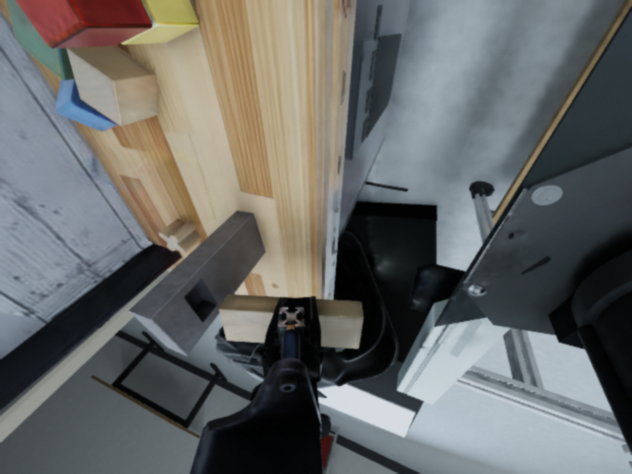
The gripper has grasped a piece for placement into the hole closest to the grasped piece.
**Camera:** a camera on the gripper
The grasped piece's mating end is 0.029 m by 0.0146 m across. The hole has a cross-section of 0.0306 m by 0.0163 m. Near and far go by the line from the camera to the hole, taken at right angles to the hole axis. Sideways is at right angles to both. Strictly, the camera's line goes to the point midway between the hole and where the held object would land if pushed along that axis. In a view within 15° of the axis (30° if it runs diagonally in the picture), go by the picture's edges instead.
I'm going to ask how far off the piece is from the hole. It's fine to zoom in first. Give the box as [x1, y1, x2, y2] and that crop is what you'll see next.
[150, 204, 420, 474]
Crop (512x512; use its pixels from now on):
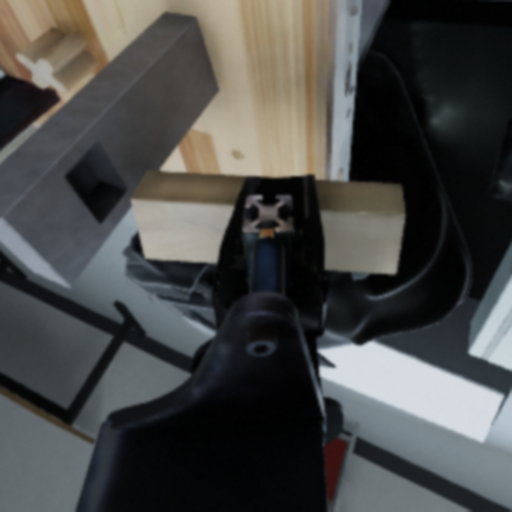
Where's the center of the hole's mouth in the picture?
(99, 183)
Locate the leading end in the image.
(145, 214)
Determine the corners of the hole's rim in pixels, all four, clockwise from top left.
(98, 140), (128, 189), (100, 225), (64, 176)
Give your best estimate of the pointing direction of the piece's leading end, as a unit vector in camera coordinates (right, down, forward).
[-1.00, -0.05, 0.07]
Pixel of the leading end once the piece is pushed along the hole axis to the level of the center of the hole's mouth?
(98, 198)
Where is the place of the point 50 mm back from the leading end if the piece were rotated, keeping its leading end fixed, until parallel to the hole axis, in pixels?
(272, 258)
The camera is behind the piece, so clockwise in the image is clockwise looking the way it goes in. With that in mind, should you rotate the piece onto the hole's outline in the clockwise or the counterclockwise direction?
Rotate it in the counterclockwise direction.
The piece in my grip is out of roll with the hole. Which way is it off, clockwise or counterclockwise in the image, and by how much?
Clockwise, by 13°.
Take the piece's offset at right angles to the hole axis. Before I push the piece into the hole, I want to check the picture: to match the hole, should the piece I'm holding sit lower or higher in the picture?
higher
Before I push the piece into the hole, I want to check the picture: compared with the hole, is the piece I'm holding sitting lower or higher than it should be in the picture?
lower
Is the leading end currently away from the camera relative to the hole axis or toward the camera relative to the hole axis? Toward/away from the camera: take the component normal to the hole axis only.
Away
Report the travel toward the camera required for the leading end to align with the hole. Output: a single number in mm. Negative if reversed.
3.5
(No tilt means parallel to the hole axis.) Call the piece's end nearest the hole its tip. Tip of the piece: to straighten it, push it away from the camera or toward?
Away
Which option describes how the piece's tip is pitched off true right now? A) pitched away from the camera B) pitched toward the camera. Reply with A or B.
B
